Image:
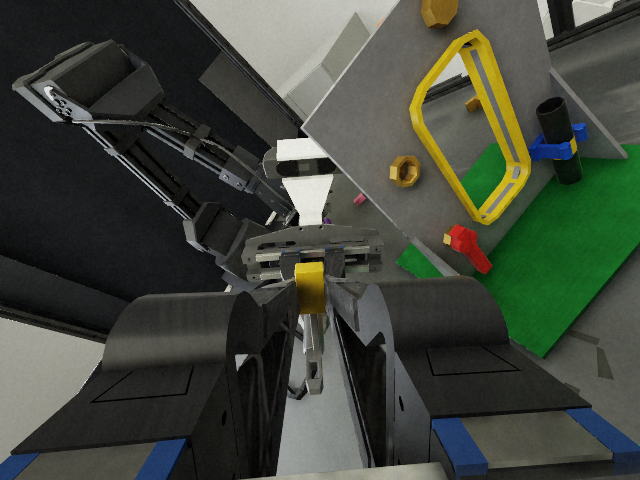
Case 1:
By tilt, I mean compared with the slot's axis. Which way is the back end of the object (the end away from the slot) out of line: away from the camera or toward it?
Away from the camera

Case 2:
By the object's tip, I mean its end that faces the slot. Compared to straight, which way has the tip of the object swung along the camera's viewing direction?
Toward the camera

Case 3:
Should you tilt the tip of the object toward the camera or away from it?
away

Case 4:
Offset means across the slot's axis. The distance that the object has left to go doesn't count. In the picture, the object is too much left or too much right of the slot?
Too much right

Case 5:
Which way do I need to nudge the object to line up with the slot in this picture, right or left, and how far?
Left, 2.9 mm

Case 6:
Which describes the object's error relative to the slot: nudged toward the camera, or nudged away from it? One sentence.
It's nudged toward the camera.

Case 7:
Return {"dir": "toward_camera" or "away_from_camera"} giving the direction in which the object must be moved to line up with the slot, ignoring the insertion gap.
{"dir": "away_from_camera"}

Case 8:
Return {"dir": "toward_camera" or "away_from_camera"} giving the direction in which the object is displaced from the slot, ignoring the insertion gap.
{"dir": "toward_camera"}
